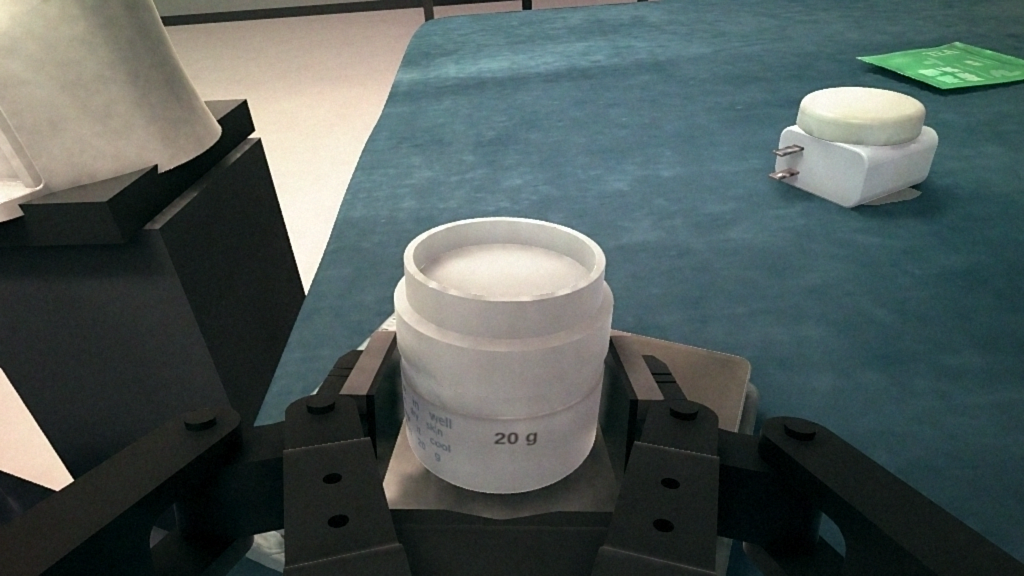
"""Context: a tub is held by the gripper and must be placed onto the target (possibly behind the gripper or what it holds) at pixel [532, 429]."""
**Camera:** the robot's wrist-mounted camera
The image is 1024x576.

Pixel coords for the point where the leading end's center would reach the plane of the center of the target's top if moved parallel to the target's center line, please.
[502, 446]
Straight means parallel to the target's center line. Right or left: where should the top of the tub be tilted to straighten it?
left
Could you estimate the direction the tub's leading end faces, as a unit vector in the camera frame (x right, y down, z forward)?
[-0.03, 0.89, 0.46]
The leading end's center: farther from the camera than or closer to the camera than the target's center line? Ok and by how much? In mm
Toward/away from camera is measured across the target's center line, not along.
closer, 5.0 mm
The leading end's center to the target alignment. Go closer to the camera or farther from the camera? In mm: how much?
farther, 5.0 mm
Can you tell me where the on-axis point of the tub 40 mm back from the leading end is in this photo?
[504, 289]
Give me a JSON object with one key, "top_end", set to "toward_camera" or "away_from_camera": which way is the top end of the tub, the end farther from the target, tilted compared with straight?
{"top_end": "away_from_camera"}
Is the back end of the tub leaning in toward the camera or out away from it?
away
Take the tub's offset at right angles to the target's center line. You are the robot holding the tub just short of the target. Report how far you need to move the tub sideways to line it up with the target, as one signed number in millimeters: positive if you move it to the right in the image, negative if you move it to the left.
+8.2 mm
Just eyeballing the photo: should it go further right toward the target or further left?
It should go further right.
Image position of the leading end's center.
[501, 428]
